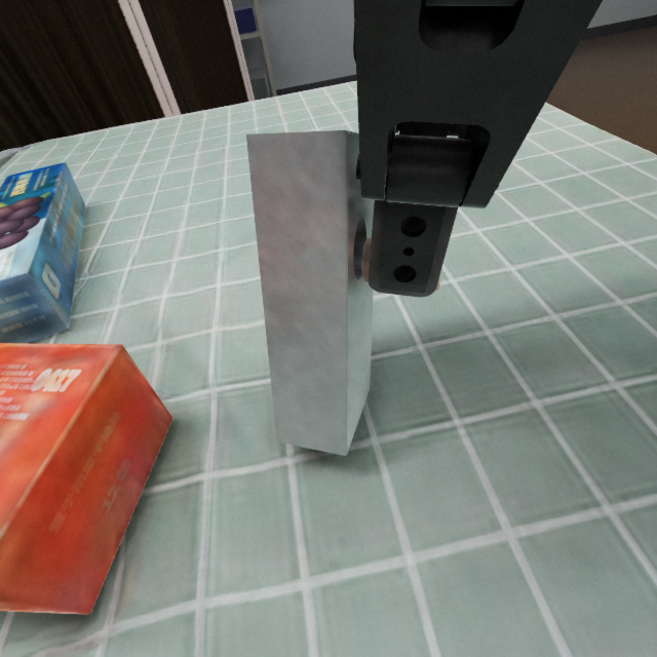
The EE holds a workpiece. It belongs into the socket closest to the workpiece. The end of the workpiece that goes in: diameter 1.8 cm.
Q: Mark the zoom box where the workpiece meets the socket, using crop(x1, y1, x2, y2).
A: crop(300, 180, 430, 310)
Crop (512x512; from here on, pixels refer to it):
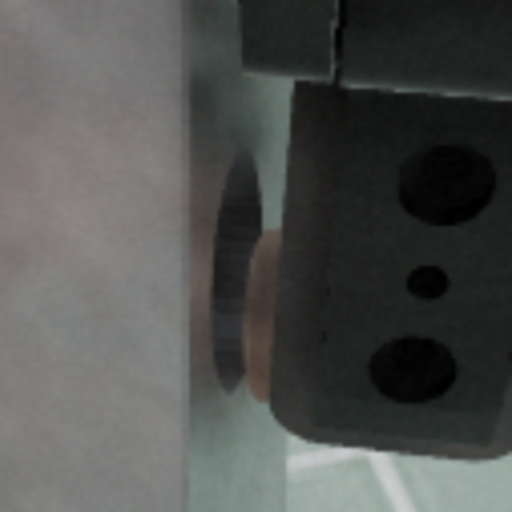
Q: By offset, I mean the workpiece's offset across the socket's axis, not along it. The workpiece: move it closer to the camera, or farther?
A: Closer
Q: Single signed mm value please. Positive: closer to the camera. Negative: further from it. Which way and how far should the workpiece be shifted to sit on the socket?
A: 7
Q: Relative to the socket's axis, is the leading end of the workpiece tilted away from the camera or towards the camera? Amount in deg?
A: 0°
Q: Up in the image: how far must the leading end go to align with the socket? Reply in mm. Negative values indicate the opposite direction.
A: 4
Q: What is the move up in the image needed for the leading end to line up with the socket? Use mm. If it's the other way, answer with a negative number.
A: 4
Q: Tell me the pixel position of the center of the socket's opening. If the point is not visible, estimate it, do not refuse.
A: (238, 273)
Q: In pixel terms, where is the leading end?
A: (259, 316)
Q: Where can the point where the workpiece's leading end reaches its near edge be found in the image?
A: (241, 316)
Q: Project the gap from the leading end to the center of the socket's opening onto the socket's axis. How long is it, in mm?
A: 1 mm
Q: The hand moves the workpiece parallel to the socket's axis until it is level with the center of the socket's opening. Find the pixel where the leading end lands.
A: (250, 315)
